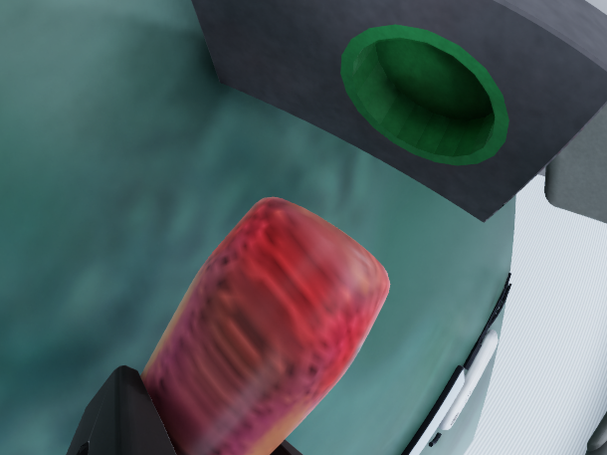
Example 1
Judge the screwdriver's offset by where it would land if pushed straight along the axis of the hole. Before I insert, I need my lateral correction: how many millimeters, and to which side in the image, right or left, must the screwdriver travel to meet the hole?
1.9 mm, right
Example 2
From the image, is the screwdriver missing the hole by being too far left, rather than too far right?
Yes
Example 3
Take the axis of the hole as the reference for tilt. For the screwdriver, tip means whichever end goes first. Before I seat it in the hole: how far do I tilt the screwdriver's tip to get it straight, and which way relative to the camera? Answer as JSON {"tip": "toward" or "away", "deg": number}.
{"tip": "away", "deg": 8}
